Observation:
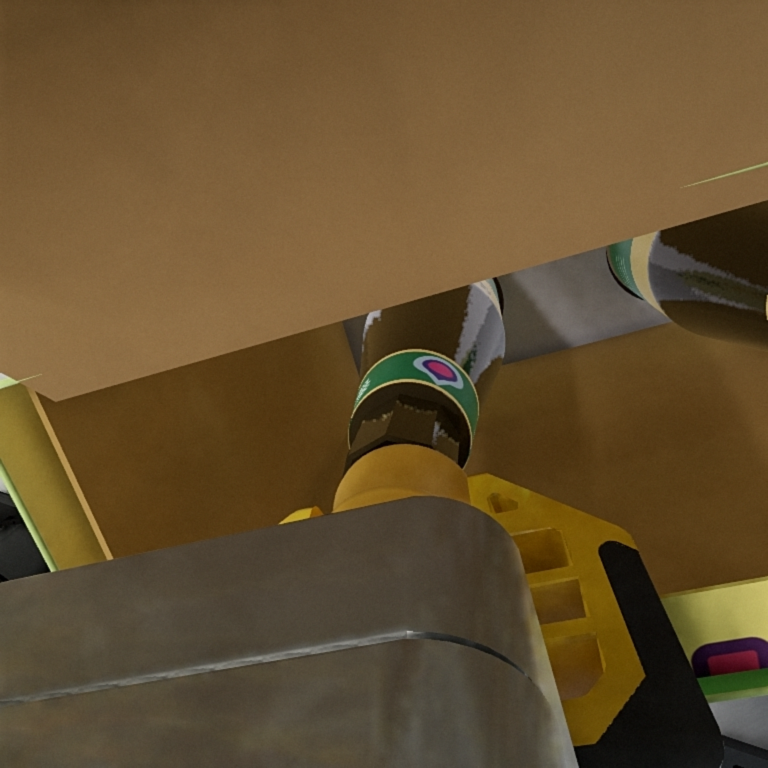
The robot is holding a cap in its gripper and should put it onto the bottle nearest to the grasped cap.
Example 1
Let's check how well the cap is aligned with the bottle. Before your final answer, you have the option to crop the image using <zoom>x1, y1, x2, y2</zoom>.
<zoom>280, 380, 500, 600</zoom>
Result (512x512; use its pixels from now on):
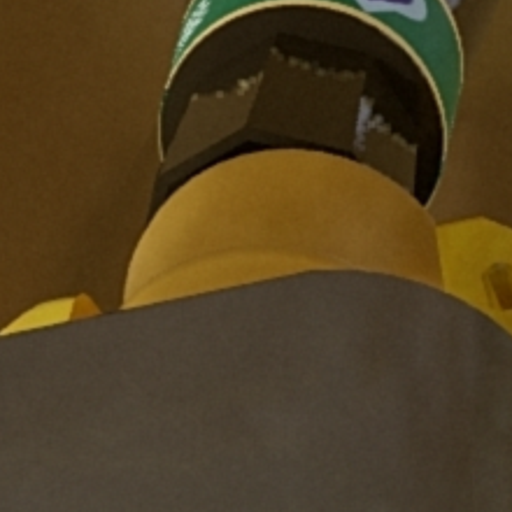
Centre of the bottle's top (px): (270,257)
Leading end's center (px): (295,304)
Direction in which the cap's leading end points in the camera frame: [0.12, -0.29, 0.95]
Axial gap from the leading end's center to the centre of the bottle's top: 2.3 mm
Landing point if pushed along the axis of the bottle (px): (297,293)
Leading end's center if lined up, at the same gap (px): (268,267)
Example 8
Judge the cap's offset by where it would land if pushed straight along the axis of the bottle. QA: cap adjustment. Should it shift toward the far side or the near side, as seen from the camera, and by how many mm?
Near side, 3.2 mm
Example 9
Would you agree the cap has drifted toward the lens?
No
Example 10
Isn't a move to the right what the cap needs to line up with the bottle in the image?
No
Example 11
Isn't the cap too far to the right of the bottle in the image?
Yes
